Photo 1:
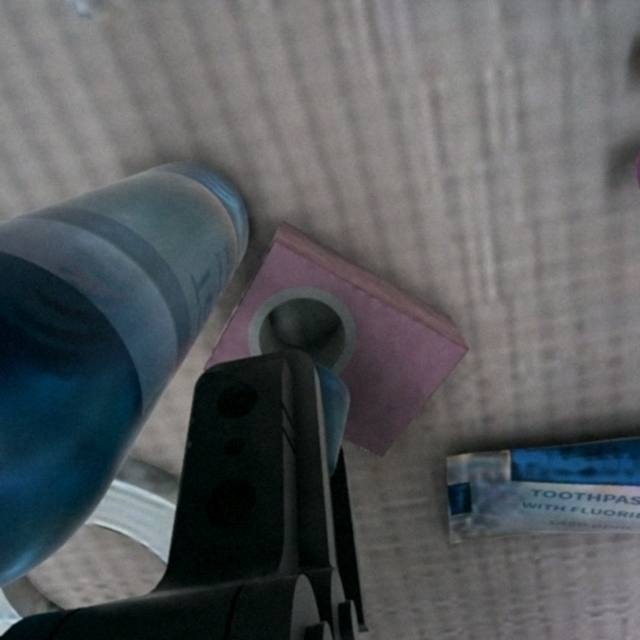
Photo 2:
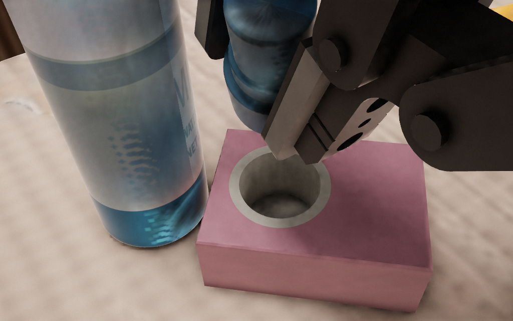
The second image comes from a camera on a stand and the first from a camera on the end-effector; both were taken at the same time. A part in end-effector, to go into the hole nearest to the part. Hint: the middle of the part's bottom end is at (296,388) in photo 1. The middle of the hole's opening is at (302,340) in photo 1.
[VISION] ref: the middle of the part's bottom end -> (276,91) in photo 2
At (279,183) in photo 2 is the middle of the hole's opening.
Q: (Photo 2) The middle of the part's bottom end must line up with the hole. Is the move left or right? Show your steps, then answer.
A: Leading end at (276,91), hole at (279,183)
Gap along the axis ≈ 31.8 mm
Pushed straight in, it lands at (276,173)
Its miss has a component of 3.1 px left
Scale that way ≈ 3.31 px/mm
Offset = 3.1 / 3.31 = 0.9 mm
Final answer: Right

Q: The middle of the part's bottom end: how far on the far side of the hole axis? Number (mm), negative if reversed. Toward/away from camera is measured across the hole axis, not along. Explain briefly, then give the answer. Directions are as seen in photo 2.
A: Photo 2: leading end at (276,91), hole at (279,183)
Photo 1: leading end at (296,388), hole at (302,340)
Let g be the gap along the axis, d the offset away from photo 2's camera, and s the offset to the right in photo 2
s ≈ -0.9 mm
In photo 2 it looks 23.5 mm out along the axis: 0.64 g + 0.76 d = 23.5
In photo 1 it looks 10.7 mm out along the axis: 0.45 g - 0.86 d + 0.24 s = 10.7
Solving: g = 31.9 mm, d = 4.0 mm
Final answer: 4.0

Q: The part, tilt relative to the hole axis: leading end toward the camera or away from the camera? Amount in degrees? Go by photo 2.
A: Away, 26°
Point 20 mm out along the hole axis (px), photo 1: (297,376)
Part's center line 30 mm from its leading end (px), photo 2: (271,29)
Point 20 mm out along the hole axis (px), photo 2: (280,135)
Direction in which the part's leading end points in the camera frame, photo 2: [0.07, 0.29, 0.95]
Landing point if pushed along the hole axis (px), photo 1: (304,327)
